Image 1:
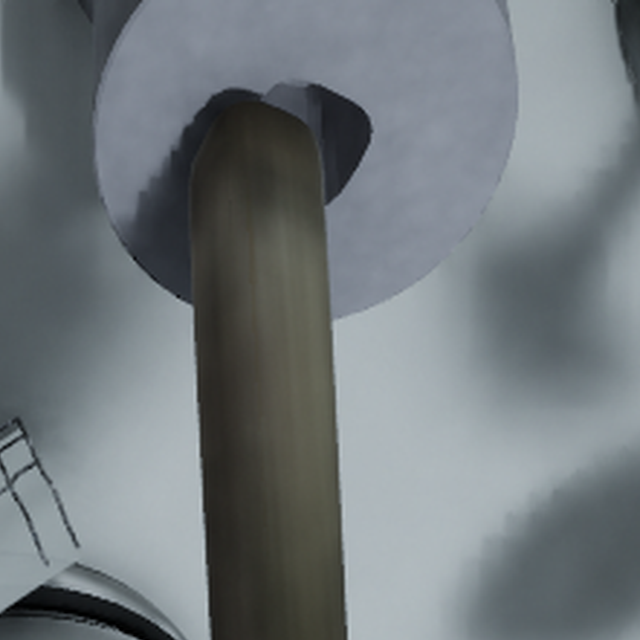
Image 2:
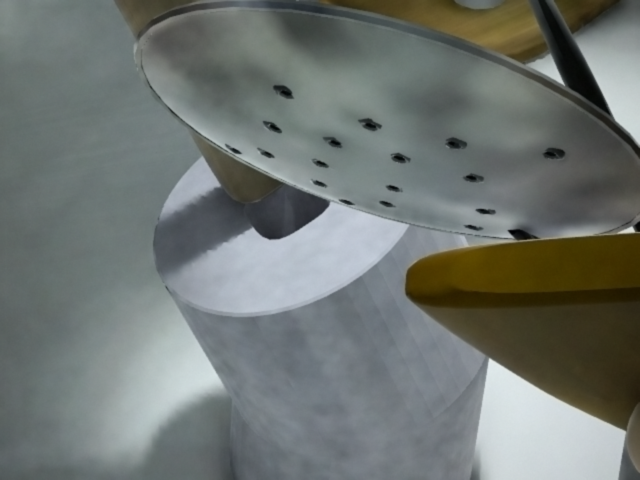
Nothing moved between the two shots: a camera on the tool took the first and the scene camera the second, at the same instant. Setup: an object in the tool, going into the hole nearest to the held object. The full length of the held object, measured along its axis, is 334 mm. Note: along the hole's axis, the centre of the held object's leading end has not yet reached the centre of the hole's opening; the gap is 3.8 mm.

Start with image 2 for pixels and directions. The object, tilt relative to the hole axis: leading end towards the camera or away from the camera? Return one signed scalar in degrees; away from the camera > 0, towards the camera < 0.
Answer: 1

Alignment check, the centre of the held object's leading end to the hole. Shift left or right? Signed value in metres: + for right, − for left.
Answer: 0.0024

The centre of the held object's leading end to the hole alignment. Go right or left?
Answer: Right

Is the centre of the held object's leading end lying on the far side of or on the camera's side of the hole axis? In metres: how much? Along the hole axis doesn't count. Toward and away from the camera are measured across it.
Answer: Far side, 0.0081 m

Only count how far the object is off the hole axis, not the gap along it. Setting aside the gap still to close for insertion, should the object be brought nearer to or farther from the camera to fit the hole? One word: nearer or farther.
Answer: nearer
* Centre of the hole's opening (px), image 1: (302, 147)
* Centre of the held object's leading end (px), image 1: (253, 149)
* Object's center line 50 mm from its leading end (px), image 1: (264, 388)
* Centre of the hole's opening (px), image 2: (287, 203)
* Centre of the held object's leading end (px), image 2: (262, 177)
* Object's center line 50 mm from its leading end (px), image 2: (176, 25)
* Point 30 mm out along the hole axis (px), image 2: (239, 112)
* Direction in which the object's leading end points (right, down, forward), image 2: [0.36, 0.66, 0.66]
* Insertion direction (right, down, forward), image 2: [0.35, 0.67, 0.65]
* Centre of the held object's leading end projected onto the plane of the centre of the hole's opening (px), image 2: (267, 189)
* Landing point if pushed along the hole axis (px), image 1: (253, 133)
